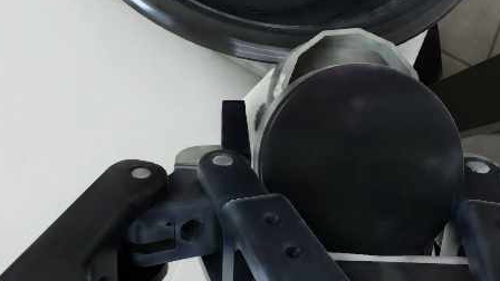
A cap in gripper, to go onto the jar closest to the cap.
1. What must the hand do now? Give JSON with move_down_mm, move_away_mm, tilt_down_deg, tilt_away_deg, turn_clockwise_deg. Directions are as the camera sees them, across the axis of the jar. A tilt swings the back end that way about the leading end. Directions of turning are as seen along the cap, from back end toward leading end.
{"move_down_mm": -13.3, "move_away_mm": 12.1, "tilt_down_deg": -10, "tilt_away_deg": 11, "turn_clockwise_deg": 0}
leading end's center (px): (348, 159)
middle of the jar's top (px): (354, 98)
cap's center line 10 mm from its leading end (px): (360, 166)
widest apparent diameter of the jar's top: 150 px
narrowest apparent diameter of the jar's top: 136 px
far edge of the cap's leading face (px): (438, 128)
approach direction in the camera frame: [-0.13, 0.24, 0.96]
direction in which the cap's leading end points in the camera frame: [-0.01, 0.00, 1.00]
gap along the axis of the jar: 9 mm
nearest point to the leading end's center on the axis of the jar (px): (369, 90)
